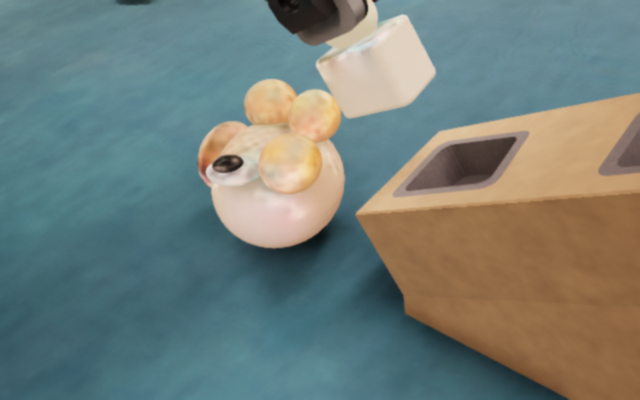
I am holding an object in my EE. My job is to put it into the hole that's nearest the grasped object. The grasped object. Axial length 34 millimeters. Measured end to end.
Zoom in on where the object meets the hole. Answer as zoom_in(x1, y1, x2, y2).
zoom_in(300, 0, 620, 320)
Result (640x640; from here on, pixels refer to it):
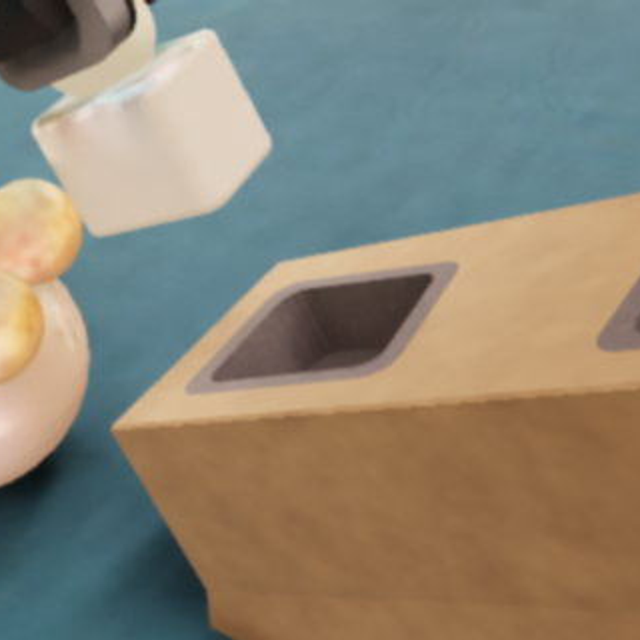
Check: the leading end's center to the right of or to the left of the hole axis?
Left
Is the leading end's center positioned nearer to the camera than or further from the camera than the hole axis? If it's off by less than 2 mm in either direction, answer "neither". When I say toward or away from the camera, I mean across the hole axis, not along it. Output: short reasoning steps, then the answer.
Leading end at (188,191), hole at (326,325)
Gap along the axis ≈ 21.9 mm
Pushed straight in, it lands at (256,315)
Its miss has a component of 41.0 px further from the camera
Scale that way ≈ 2.36 px/mm
Offset = 41.0 / 2.36 = 17.4 mm
=> Further
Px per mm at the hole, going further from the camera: 2.6
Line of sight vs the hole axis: 69°
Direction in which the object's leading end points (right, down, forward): [0.50, 0.80, 0.33]
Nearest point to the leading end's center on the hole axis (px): (254,190)
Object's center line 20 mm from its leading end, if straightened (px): (122,71)
